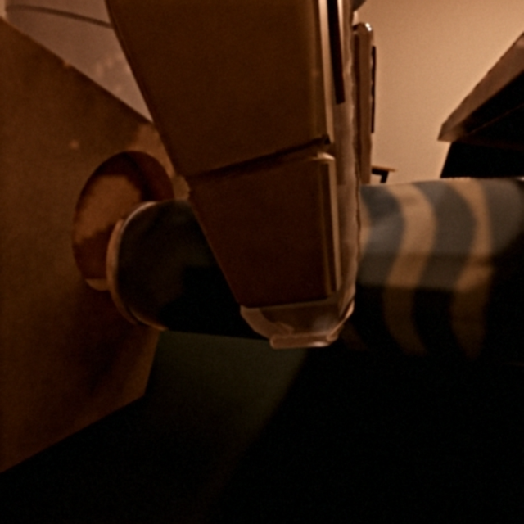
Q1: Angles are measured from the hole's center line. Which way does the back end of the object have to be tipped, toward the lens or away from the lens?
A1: Away from the lens
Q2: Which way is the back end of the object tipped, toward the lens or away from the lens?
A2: Toward the lens
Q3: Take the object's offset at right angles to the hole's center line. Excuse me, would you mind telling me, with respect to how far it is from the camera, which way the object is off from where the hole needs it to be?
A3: Too far from the camera
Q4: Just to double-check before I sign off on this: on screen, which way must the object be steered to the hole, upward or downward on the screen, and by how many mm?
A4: Upward, 12.9 mm
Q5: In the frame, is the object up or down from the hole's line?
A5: It's down from the line in the frame.
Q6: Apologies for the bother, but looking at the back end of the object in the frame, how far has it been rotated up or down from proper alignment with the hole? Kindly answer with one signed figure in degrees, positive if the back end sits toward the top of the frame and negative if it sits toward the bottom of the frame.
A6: +14°
